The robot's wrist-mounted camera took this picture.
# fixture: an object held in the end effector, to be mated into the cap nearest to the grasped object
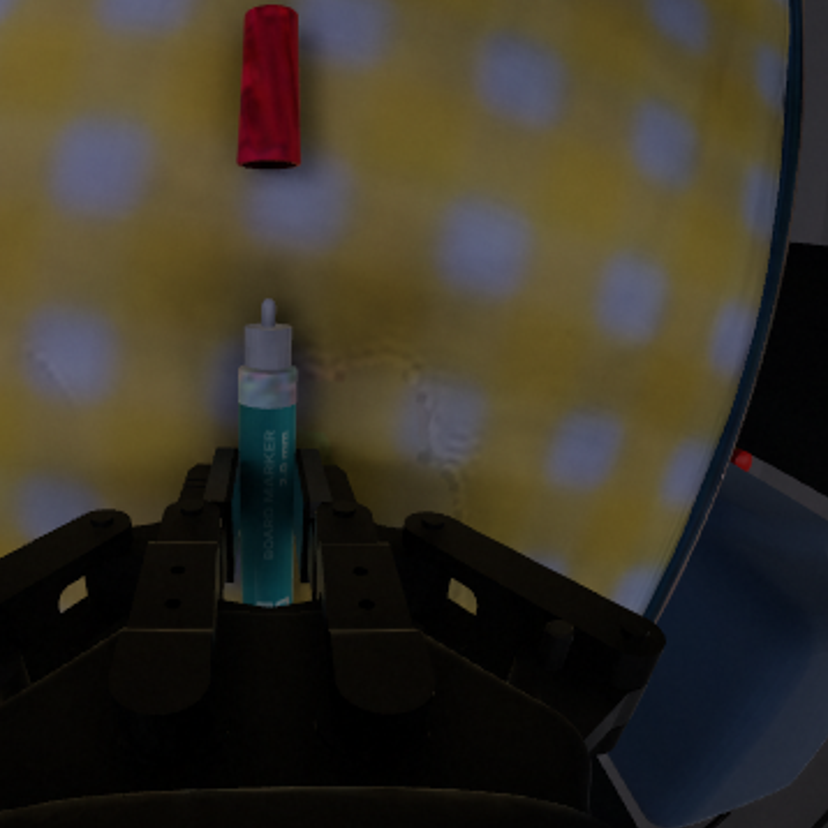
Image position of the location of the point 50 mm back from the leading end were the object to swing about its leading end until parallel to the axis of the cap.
(270, 478)
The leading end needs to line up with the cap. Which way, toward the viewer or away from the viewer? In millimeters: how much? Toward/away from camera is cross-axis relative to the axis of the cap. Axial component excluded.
Hard to tell from this view: probably between 3 mm toward and 14 mm away. I'd look again from closer, or from another side.
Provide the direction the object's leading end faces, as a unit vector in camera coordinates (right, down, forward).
[0.02, -0.95, -0.30]
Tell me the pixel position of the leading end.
(268, 298)
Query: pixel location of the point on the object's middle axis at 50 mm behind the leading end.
(267, 478)
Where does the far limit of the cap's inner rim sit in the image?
(268, 168)
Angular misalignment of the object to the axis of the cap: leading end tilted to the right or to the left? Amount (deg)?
Right, 1.1 deg
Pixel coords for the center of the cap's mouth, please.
(268, 164)
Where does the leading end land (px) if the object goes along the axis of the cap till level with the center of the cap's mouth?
(268, 164)
